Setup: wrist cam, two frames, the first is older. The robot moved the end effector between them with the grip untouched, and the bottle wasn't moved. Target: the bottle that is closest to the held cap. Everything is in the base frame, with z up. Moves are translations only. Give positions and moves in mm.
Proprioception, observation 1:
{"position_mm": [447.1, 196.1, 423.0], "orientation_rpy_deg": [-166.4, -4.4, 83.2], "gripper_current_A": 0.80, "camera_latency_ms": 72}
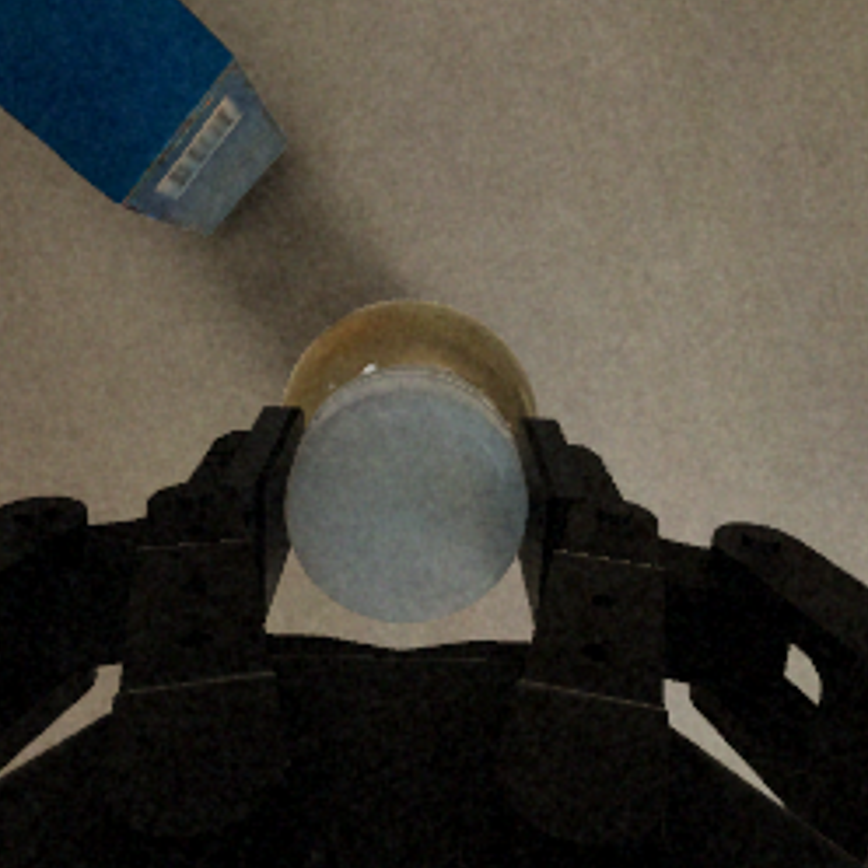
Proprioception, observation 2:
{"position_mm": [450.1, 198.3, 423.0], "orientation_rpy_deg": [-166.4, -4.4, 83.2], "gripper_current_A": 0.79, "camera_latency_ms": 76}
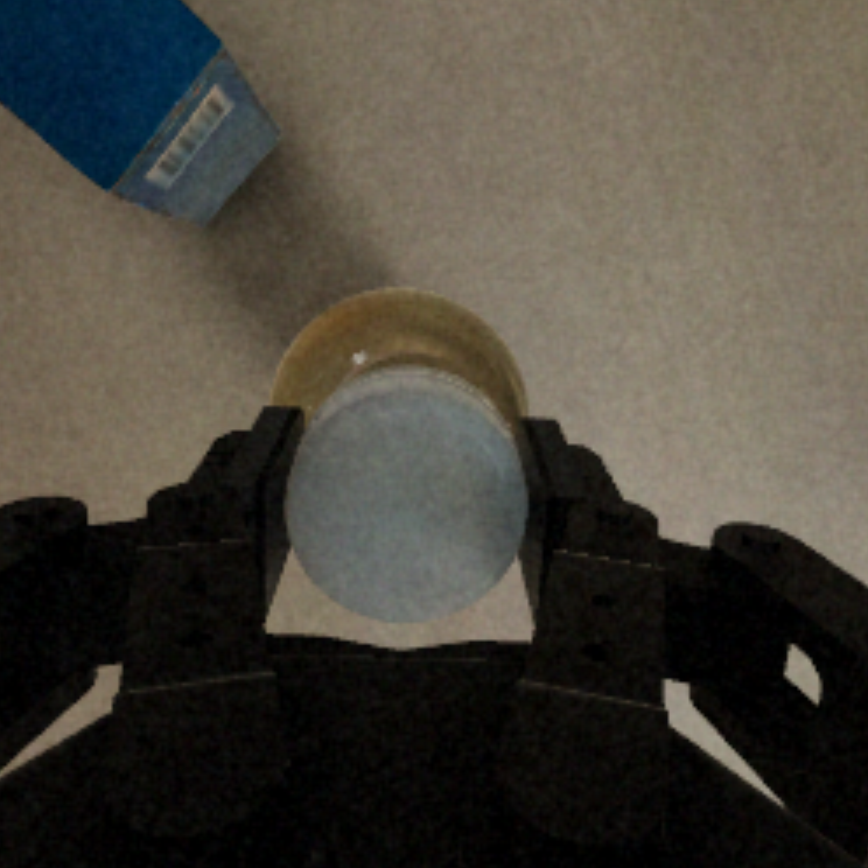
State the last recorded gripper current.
0.79 A

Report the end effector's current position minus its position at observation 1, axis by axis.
[3.0, 2.2, 0.0]
